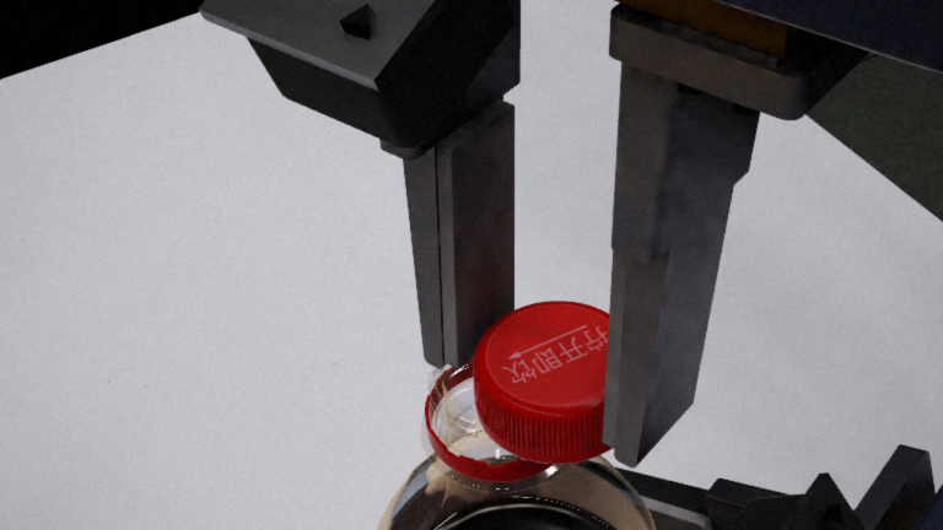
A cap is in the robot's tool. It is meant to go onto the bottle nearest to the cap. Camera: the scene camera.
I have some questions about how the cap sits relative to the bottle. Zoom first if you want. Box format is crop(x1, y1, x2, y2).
crop(350, 50, 830, 530)
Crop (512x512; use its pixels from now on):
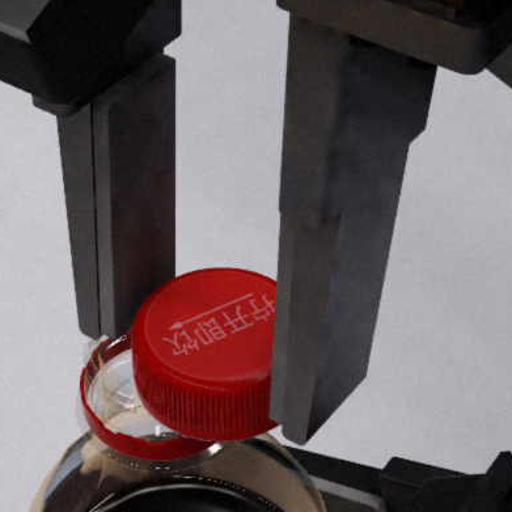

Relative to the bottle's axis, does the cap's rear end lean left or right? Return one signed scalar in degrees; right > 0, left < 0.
1

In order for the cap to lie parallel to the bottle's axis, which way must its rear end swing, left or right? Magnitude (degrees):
Left, 1°
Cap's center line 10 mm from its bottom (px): (220, 334)
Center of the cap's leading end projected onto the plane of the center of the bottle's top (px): (223, 394)
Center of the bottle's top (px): (157, 338)
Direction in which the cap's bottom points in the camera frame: [0.06, 0.74, 0.67]
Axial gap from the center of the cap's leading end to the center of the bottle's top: 5 mm
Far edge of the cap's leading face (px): (216, 312)
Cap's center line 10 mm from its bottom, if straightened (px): (220, 334)
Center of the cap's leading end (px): (222, 375)
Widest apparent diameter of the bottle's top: 141 px
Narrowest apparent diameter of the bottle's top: 101 px

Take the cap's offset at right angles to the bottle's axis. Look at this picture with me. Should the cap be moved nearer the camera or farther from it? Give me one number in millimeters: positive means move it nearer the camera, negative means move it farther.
-14 mm

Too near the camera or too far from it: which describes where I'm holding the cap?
Too near the camera.

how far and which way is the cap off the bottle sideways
11 mm right

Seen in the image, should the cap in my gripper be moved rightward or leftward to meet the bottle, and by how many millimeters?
Leftward, 11 mm
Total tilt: 1°
